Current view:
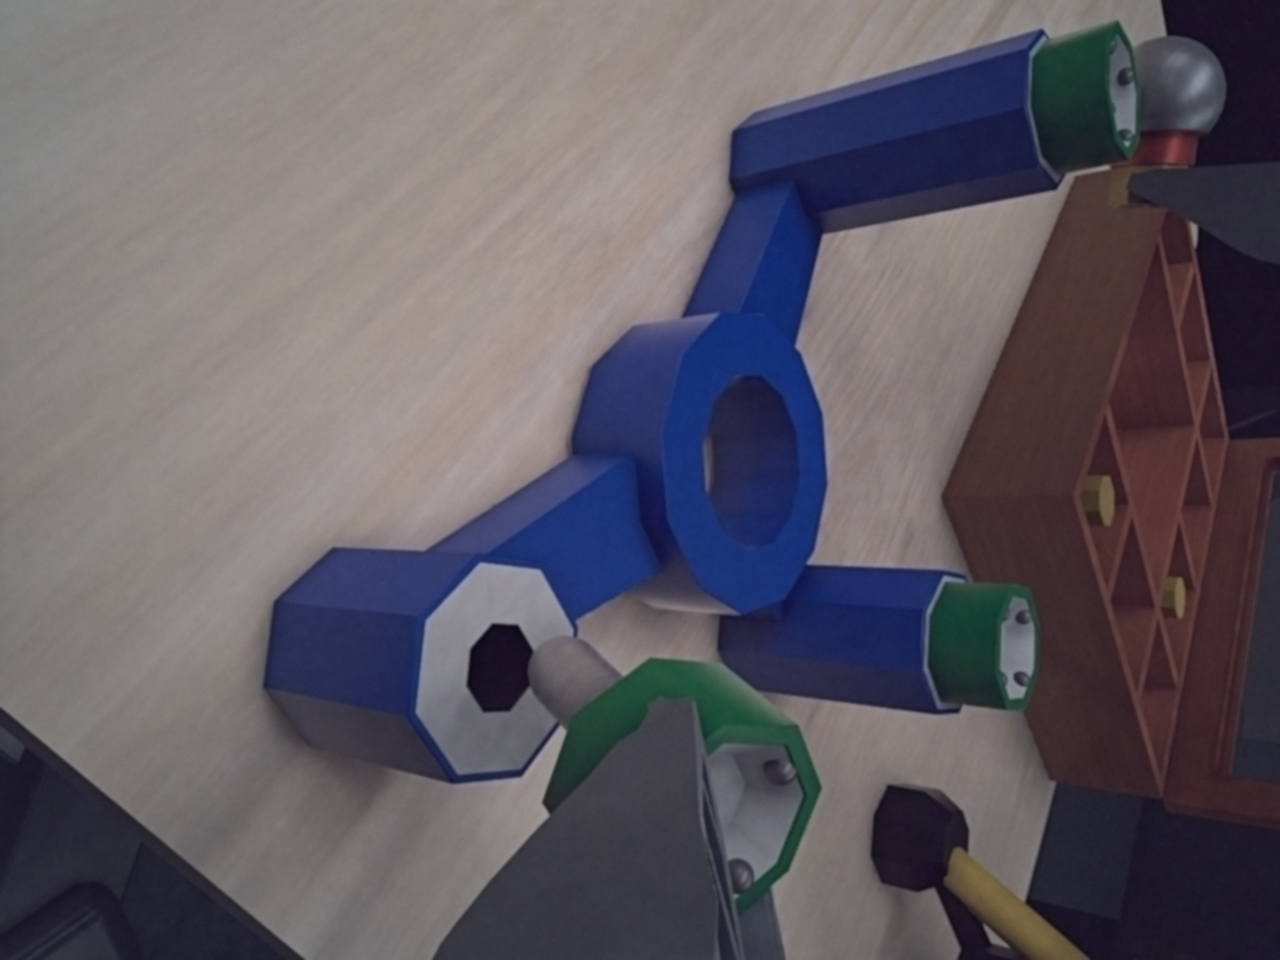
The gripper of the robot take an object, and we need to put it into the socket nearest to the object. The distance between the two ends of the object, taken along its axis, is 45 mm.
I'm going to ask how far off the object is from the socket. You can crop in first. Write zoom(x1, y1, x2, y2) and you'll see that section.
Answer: zoom(430, 520, 760, 850)
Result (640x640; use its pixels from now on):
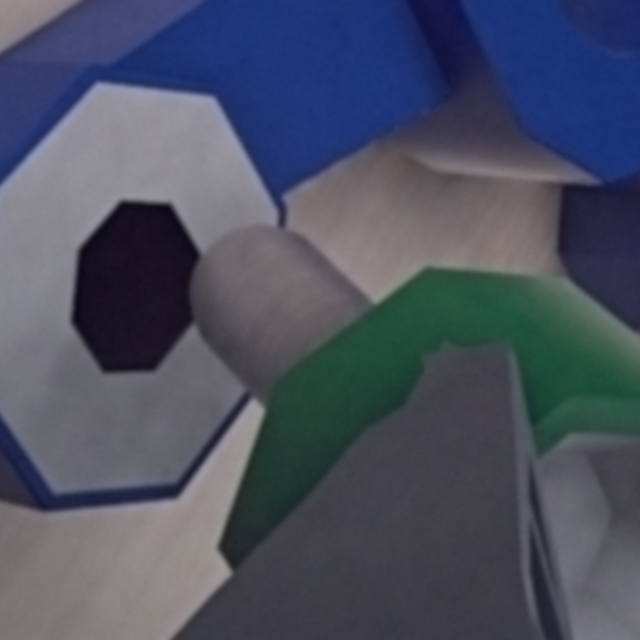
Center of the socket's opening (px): [137, 286]
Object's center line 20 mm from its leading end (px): [366, 404]
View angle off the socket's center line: 44°
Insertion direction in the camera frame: [-0.78, 0.02, 0.63]
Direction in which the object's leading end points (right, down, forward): [-0.52, -0.33, 0.79]
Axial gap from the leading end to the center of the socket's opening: 10.8 mm
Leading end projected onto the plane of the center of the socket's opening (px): [150, 264]
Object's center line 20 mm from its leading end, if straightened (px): [436, 301]
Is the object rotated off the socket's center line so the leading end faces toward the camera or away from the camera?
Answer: Away
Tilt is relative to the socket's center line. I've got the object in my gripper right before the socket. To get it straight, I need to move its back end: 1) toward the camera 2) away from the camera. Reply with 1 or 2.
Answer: 2
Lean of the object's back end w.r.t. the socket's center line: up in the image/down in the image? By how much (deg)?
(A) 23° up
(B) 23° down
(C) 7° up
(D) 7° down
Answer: B
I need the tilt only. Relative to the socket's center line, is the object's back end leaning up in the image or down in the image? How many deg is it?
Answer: Down, 23°
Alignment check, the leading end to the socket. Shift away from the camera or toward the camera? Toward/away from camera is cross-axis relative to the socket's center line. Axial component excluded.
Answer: Toward
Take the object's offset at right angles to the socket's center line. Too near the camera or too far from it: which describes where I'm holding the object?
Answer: Too far from it.
